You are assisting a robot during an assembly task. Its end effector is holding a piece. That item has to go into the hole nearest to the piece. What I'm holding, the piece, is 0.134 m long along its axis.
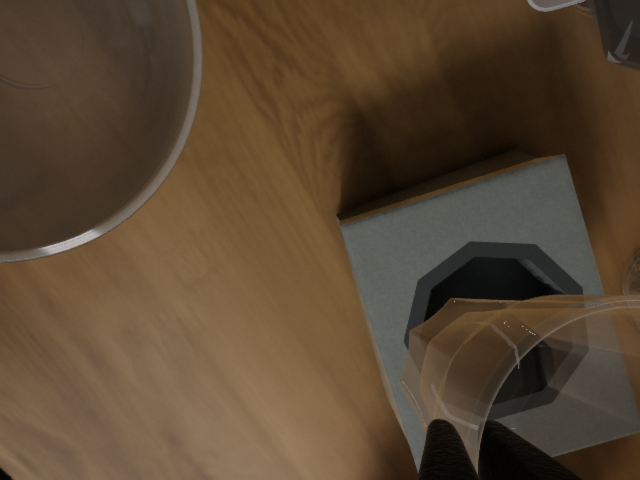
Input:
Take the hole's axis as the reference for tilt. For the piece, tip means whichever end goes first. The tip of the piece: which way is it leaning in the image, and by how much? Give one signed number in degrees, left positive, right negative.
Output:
4.5°
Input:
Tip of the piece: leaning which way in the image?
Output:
Left
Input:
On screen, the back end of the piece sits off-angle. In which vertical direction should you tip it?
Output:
Down
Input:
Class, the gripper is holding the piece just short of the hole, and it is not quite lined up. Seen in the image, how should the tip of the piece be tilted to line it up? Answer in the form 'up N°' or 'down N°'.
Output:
up 7.5°
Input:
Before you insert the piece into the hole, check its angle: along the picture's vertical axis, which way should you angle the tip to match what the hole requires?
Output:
Up
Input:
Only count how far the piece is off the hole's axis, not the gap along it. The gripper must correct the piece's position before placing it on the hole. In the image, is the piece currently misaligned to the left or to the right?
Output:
To the left
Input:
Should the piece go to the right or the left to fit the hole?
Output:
It should go to the right.
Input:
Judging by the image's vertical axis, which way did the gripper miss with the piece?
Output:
Down
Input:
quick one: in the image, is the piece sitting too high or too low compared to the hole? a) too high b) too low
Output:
b
